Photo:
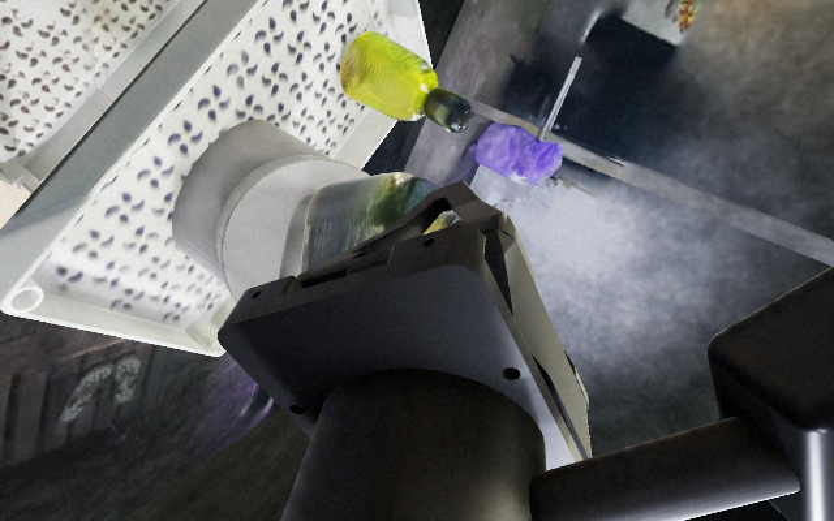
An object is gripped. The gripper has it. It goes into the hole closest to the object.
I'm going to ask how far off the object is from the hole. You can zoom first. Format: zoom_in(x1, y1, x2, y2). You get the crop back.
zoom_in(190, 120, 470, 400)
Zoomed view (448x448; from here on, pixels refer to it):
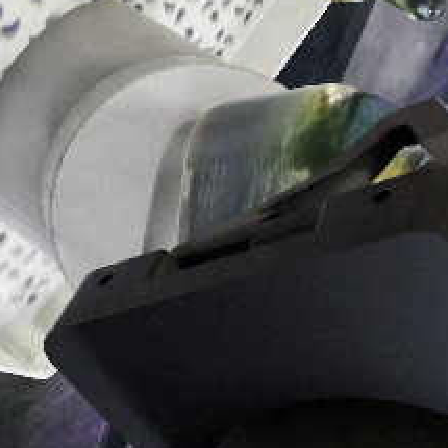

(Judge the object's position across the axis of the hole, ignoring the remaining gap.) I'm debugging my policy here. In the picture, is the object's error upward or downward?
Upward

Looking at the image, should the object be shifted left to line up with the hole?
Yes

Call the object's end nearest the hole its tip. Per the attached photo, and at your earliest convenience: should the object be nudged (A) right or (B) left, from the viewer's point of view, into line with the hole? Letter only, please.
B

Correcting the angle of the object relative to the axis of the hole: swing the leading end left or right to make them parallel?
Right

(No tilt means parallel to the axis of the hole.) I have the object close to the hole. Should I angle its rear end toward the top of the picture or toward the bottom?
Bottom

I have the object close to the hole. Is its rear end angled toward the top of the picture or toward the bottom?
Top
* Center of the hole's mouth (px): x=208, y=212
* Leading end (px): x=227, y=203
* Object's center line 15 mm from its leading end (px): x=253, y=203
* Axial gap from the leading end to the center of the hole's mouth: 16.1 mm
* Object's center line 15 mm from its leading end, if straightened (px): x=240, y=213
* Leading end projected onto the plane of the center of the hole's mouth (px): x=214, y=192
